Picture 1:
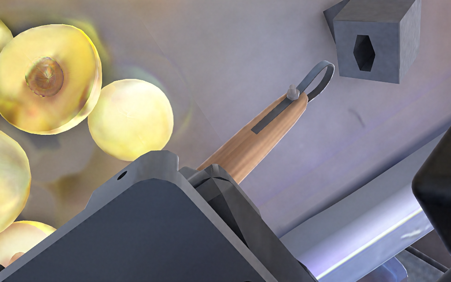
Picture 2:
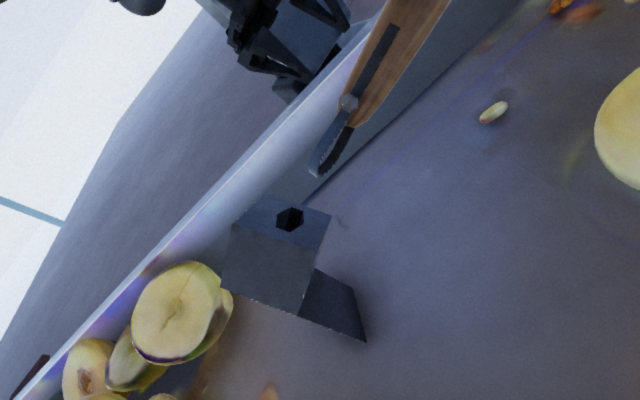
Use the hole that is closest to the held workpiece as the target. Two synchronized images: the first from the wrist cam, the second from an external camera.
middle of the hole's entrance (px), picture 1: [364, 53]
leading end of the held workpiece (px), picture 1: [331, 66]
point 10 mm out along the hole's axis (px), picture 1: [356, 63]
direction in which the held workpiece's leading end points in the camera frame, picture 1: [0.71, -0.67, 0.23]
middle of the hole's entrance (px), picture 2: [290, 218]
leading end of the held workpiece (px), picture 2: [314, 175]
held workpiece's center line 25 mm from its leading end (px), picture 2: [348, 119]
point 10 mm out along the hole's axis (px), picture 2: [295, 198]
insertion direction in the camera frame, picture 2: [-0.27, 0.88, 0.39]
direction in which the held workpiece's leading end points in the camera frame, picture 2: [-0.50, 0.82, 0.28]
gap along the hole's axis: 25.7 mm
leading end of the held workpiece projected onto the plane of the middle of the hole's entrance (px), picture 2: [299, 230]
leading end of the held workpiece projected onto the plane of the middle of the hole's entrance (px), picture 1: [352, 40]
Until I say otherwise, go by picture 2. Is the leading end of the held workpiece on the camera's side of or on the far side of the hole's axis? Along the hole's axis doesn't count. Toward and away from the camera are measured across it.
camera's side
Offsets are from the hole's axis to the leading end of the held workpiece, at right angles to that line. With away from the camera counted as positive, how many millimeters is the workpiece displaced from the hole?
-8.4 mm
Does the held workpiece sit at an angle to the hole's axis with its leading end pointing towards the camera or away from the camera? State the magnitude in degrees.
5° towards
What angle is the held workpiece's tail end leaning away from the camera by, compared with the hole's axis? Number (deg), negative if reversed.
5
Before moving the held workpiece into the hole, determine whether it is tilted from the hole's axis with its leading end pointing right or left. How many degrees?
14° left
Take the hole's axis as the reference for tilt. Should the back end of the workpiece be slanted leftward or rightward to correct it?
It should be slanted leftward.
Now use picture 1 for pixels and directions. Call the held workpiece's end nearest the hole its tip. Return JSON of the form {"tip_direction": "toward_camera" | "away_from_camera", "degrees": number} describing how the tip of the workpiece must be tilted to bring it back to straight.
{"tip_direction": "away_from_camera", "degrees": 14}
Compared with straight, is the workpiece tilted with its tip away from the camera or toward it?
It's tilted with its tip toward the camera.
